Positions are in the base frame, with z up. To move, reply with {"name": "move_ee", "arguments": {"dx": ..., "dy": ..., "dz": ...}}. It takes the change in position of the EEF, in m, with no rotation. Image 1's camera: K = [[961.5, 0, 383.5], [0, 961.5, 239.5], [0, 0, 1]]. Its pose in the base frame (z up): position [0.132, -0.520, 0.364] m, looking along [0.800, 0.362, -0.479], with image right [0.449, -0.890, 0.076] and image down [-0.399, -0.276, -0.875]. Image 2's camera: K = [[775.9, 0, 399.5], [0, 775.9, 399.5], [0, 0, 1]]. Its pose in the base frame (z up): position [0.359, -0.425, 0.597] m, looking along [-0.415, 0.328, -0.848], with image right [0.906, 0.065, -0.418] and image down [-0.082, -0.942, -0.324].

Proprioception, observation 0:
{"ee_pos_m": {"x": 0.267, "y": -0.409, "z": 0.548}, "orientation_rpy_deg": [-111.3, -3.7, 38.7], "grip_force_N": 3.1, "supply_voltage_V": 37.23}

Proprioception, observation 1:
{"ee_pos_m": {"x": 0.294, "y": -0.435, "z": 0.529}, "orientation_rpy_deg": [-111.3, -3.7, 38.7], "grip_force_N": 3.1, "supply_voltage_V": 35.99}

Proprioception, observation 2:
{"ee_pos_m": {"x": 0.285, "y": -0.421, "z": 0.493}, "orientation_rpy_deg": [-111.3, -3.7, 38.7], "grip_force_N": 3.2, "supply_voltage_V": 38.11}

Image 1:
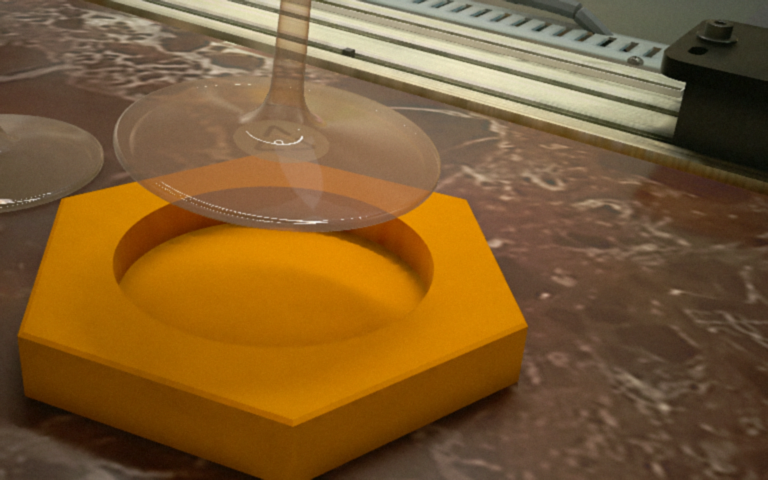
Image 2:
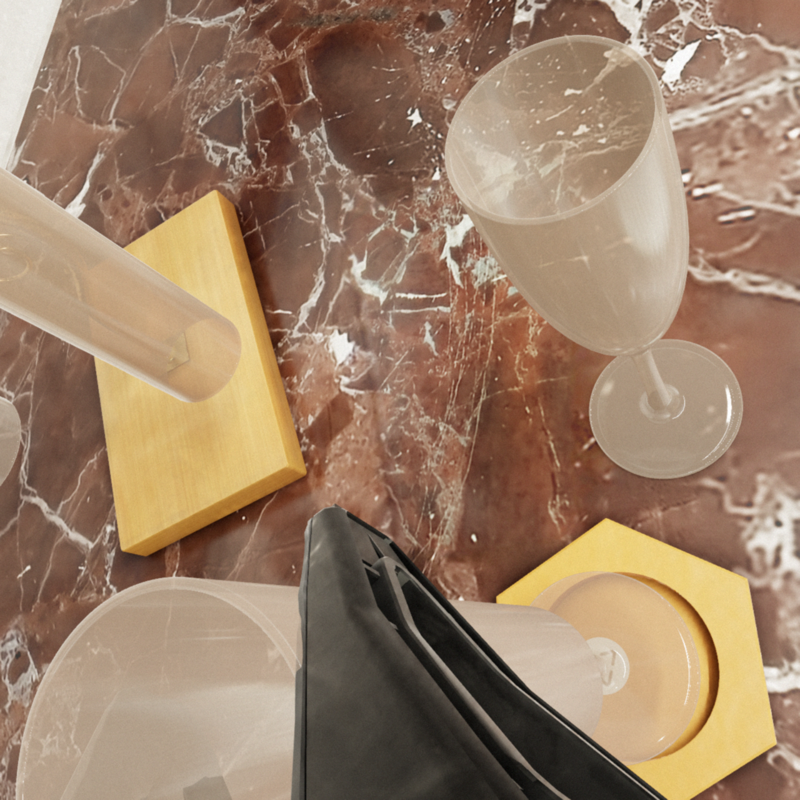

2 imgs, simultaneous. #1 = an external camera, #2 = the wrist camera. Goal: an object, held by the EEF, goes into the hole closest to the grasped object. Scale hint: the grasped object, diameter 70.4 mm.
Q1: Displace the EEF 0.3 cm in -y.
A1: {"name": "move_ee", "arguments": {"dx": 0.000, "dy": -0.003, "dz": 0.000}}
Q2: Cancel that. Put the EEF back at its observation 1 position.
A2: {"name": "move_ee", "arguments": {"dx": 0.009, "dy": -0.014, "dz": 0.036}}
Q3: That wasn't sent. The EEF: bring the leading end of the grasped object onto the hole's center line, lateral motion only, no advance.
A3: {"name": "move_ee", "arguments": {"dx": 0.003, "dy": 0.002, "dz": 0.000}}
